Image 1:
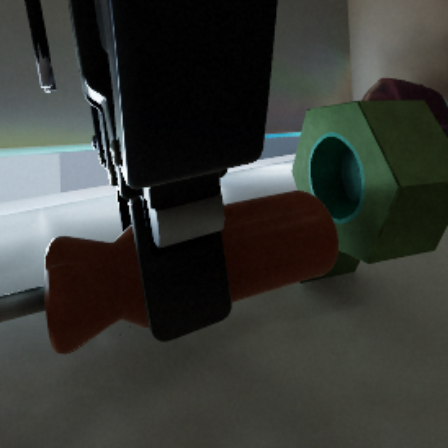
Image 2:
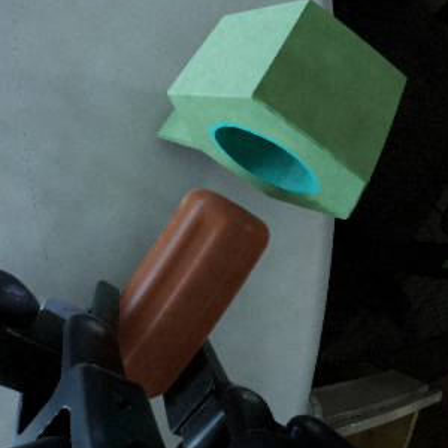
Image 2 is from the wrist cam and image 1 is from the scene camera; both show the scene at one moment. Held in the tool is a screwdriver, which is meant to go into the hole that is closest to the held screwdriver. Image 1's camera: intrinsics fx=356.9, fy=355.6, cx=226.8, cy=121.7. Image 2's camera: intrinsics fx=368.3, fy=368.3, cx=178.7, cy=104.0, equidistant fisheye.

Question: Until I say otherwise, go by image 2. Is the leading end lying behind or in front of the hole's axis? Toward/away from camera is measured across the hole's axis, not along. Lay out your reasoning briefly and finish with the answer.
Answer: Image 2: leading end at (234, 206), hole at (263, 161)
Image 1: leading end at (316, 229), hole at (333, 177)
Let g be the gap along the axis, d the offset away from image 2's camera, and s the offset to the right in image 2
s ≈ -0.3 mm
In image 2 it looks 16.8 mm out along the axis: 0.95 g + 0.32 d = 16.8
In image 1 it looks 18.2 mm across the axis (down is positive): 0.99 d - 0.11 s = 18.2
Solving: g = 11.5 mm, d = 18.4 mm
Answer: behind
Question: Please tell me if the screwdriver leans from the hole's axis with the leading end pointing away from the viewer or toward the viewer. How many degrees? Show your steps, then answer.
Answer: Leading end at (234, 206)
50 mm back along its center line: (149, 336)
If it were straight, that would be at (145, 337)
The difference has a component of 2.8 px away from the viewer
At about 0.74 px/mm, that's 2.8 / 0.74 = 3.8 mm
Its rear end leans asin(3.8 / 50) = 4° that way, so its leading end points toward the viewer
Answer: toward, 4°
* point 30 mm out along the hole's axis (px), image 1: (263, 183)
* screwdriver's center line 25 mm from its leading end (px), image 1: (255, 244)
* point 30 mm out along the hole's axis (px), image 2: (204, 255)
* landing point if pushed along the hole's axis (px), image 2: (253, 176)
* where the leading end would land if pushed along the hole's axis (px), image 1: (343, 225)
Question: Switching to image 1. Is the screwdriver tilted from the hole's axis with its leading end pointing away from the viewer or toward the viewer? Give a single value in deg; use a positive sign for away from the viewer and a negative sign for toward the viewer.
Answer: 1
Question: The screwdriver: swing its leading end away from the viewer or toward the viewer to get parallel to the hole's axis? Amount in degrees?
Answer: toward, 1°
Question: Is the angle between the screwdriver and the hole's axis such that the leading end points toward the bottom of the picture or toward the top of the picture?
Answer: up
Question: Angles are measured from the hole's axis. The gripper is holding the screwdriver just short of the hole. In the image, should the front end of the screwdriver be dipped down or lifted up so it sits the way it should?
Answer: down
